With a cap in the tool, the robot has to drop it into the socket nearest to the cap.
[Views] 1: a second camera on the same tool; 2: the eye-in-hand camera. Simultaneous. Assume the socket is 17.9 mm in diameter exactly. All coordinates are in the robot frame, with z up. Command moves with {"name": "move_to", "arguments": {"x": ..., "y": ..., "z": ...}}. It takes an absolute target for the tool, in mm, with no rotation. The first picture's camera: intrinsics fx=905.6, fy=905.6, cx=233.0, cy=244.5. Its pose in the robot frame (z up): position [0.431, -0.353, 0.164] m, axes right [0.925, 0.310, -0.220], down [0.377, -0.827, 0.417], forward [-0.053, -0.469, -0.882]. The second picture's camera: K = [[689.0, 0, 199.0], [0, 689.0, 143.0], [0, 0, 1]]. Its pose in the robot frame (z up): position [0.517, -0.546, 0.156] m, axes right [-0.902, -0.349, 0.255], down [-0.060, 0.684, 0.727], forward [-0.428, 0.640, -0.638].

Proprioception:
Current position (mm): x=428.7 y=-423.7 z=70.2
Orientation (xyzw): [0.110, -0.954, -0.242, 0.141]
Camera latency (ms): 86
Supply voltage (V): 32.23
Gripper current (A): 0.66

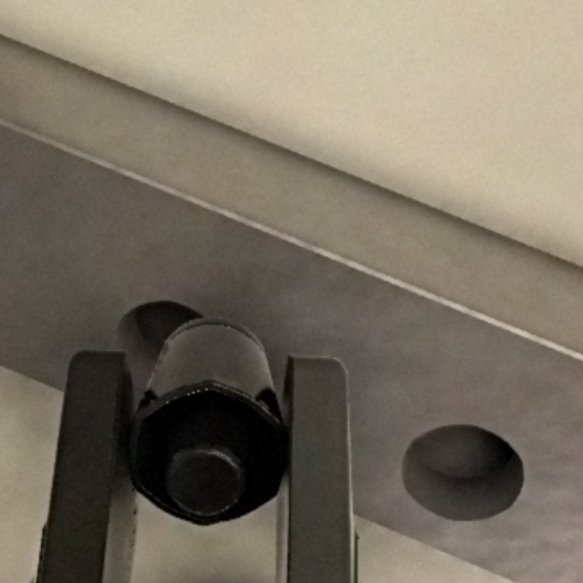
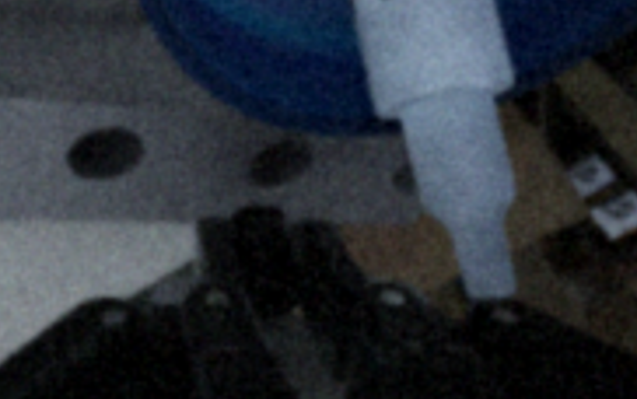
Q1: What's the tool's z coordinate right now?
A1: 70.2
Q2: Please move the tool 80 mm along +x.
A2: {"name": "move_to", "arguments": {"x": 508.7, "y": -423.7, "z": 70.2}}
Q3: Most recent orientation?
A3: [0.110, -0.954, -0.242, 0.141]
